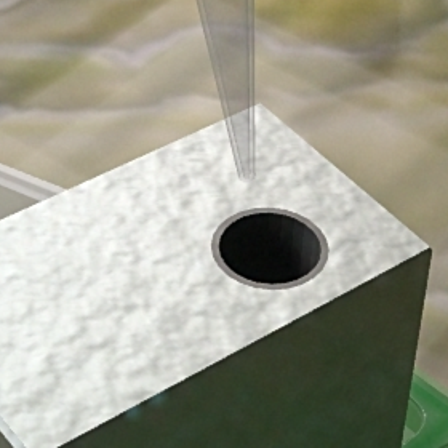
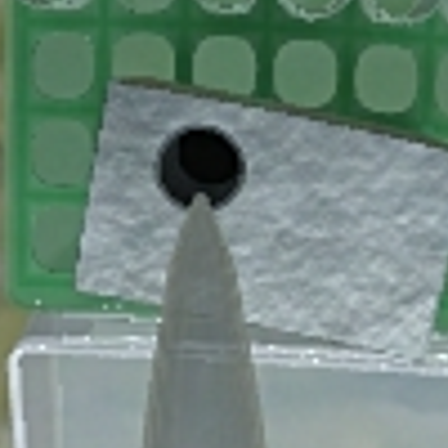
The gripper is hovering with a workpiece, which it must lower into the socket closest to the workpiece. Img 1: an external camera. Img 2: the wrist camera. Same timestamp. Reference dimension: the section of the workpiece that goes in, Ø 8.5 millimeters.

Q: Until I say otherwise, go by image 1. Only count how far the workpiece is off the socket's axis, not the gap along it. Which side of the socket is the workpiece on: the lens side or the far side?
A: the far side

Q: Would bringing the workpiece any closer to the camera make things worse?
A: No

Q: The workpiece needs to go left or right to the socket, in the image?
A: Right

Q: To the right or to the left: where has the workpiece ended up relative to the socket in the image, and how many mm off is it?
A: To the left, 3 mm

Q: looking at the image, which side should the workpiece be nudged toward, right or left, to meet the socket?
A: right

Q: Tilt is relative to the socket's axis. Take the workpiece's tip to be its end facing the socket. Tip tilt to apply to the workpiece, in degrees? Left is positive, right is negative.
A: +8°

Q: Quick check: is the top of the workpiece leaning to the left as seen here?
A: Yes.

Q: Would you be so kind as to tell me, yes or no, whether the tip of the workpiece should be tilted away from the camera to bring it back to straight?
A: Yes

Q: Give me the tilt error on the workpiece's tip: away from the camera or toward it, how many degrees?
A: Toward the camera, 3°

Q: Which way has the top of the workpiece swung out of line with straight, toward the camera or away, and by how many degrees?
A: Away from the camera, 3°
